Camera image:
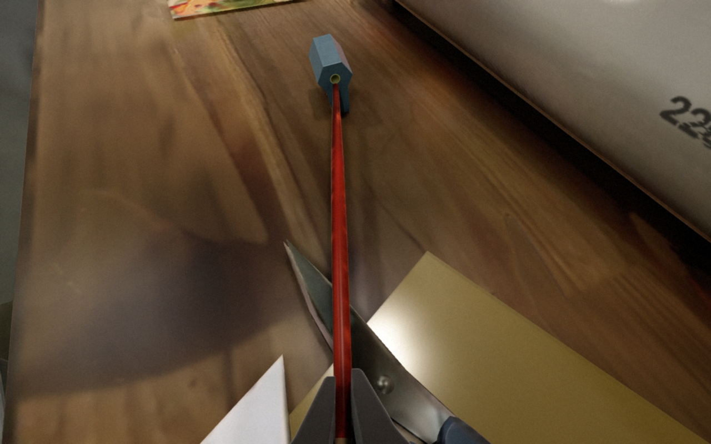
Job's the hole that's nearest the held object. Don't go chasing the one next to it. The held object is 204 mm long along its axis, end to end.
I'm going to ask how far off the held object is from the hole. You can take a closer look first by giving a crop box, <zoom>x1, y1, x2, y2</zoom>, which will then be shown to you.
<zoom>280, 40, 380, 140</zoom>
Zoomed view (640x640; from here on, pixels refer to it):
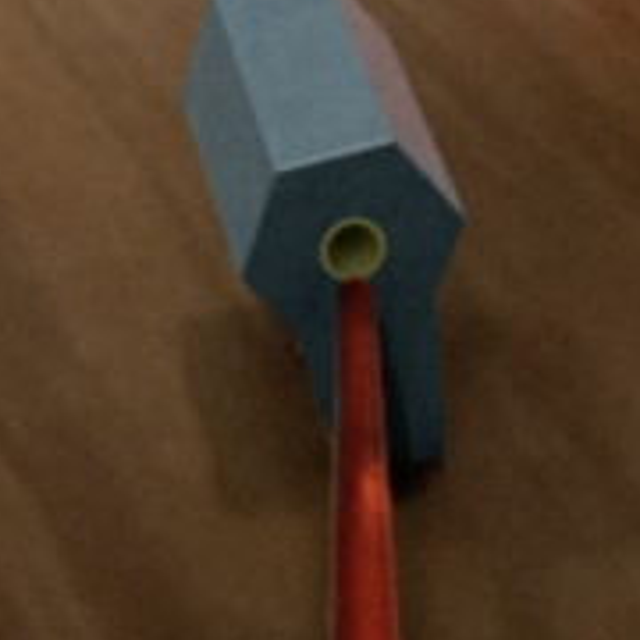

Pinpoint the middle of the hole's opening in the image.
(353, 250)

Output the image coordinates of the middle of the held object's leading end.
(355, 289)

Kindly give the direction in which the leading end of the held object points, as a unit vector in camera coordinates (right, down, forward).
[-0.04, -0.82, 0.58]

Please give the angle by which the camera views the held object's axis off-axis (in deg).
33.1 degrees

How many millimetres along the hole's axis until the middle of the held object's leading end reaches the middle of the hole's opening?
2.1 mm

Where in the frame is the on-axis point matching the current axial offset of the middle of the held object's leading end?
(358, 262)

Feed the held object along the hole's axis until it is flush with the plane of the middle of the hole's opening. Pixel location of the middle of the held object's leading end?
(350, 276)

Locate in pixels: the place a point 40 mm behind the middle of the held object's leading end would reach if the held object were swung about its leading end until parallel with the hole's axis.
(457, 565)

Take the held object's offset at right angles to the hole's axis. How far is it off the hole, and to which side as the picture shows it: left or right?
1.1 mm to the left

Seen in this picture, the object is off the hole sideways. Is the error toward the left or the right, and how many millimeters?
Toward the left, 1.1 mm

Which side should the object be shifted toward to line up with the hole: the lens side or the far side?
the lens side
